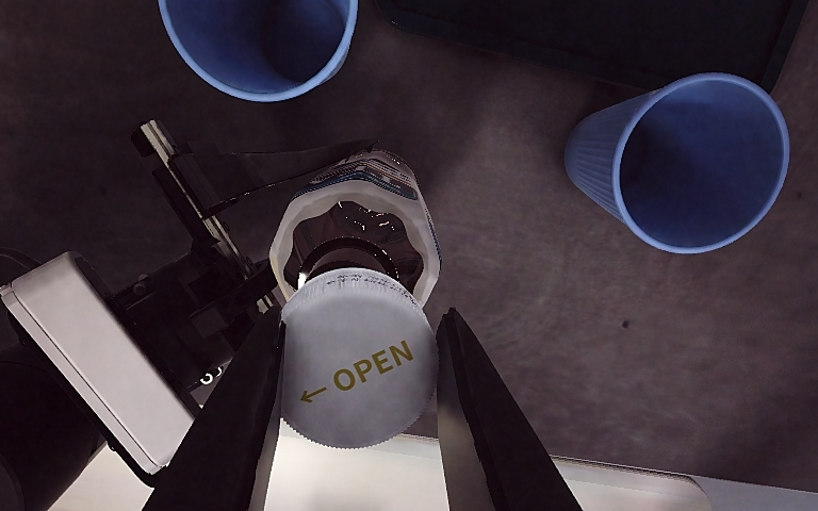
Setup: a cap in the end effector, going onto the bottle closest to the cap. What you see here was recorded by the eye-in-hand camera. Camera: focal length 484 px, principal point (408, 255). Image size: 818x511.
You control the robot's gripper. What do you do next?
Swing the cap's tail end 5 degrees to the left and 6 degrees away from the viewer, pivoting on its leading end. Move the cap 3.9 mm to the left and 7.5 mm away from the viewer. Then guide it straight on.
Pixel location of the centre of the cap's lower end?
(352, 340)
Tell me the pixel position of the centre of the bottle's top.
(344, 302)
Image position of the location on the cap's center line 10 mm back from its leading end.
(353, 360)
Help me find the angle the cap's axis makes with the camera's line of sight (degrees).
21
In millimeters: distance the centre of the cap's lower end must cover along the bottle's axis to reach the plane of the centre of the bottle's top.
38.0 mm
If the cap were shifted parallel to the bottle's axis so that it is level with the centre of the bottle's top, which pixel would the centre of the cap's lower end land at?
(363, 280)
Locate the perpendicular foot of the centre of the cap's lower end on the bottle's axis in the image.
(325, 369)
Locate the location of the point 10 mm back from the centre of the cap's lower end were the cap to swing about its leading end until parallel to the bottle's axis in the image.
(347, 364)
